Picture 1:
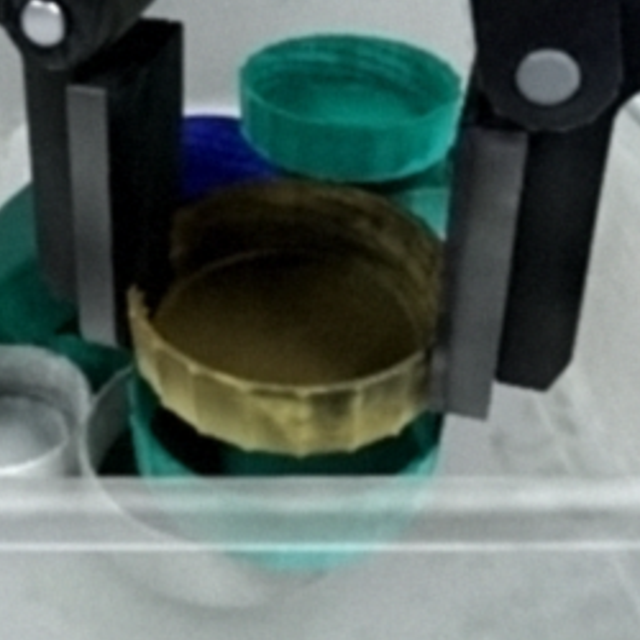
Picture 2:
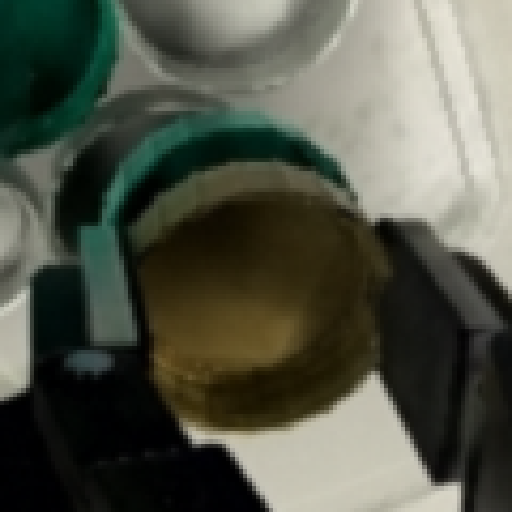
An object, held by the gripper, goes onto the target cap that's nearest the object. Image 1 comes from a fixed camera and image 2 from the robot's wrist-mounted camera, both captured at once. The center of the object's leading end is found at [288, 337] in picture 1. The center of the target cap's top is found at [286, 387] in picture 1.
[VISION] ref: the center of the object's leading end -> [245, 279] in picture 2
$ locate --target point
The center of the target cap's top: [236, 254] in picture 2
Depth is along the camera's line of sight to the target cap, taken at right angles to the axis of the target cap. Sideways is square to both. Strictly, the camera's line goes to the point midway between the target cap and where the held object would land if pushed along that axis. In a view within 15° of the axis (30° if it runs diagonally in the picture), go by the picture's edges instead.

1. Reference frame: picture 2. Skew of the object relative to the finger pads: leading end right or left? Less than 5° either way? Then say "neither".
neither
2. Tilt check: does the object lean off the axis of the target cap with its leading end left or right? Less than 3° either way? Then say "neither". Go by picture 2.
neither
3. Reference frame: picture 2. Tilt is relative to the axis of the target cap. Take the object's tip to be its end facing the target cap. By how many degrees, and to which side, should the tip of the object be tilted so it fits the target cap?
2° to the left
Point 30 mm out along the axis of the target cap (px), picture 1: [295, 192]
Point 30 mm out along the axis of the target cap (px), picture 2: [275, 352]
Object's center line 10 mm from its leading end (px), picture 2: [257, 317]
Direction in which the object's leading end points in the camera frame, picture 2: [-0.04, -0.37, 0.93]
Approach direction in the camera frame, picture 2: [-0.05, -0.29, 0.96]
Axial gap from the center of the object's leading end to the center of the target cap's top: 8 mm
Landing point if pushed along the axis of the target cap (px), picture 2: [236, 255]
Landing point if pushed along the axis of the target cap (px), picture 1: [285, 387]
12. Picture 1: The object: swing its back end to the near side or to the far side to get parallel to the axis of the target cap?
Far side
